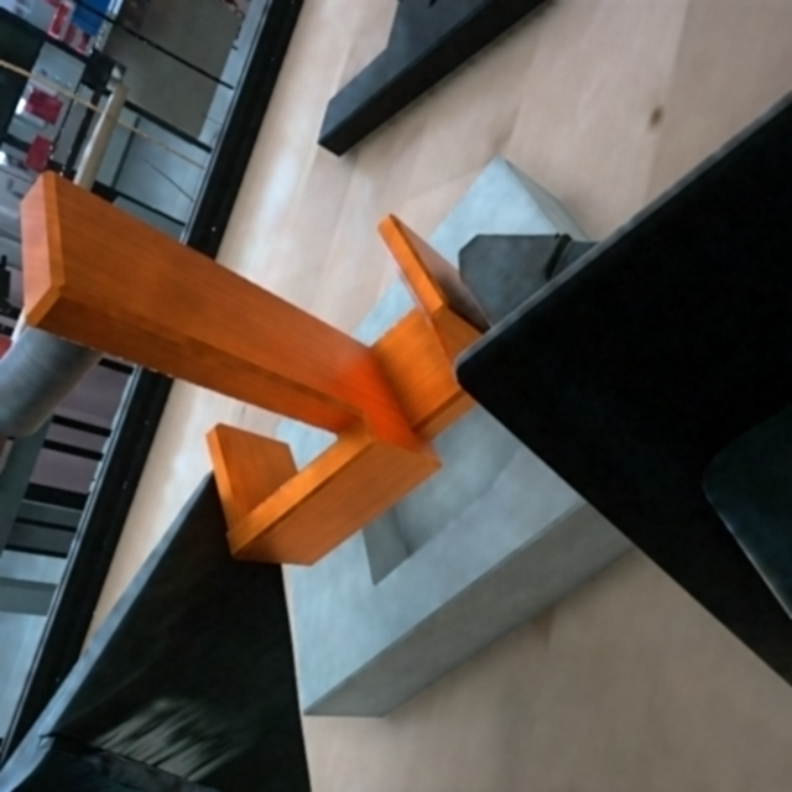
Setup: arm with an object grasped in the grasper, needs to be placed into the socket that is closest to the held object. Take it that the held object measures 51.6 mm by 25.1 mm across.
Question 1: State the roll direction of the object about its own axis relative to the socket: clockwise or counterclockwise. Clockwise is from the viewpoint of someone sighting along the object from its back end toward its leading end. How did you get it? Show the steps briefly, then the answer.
Across its leading end, its midline runs from (291, 508) to (507, 332)
Matched to the socket, that would run from (290, 504) to (509, 335)
So it's rolled about 2° counterclockwise
Answer: counterclockwise

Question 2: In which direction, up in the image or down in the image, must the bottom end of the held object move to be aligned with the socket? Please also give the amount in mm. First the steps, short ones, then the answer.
Leading end at (390, 427), socket at (444, 445)
Gap along the axis ≈ 13.0 mm
Pushed straight in, it lands at (445, 447)
Its miss has a component of 1.6 px down in the image
Scale that way ≈ 5.39 px/mm
Offset = 1.6 / 5.39 = 0.3 mm
Answer: up, 0.3 mm

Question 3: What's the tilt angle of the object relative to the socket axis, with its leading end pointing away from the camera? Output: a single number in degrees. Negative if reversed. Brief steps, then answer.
If it were straight, the object would be seen about 56° from end-on
It's seen about 40° from end-on
Its back end leans 56 - 40 = 16° toward the camera, so its leading end points away from the camera
Answer: 16

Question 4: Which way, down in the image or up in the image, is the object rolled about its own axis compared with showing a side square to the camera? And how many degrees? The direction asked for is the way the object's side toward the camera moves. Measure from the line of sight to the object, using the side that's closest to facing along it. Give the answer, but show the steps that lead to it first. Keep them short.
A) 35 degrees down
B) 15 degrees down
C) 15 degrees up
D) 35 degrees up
Across its leading end, its midline runs from (291, 508) to (507, 332)
Square to the camera, that would run from (333, 566) to (446, 291)
So it's rolled about 35° down in the image
Answer: A
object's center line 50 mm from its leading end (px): (124, 318)
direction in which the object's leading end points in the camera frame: [0.58, 0.28, 0.76]
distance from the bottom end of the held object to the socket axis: 0.5 mm
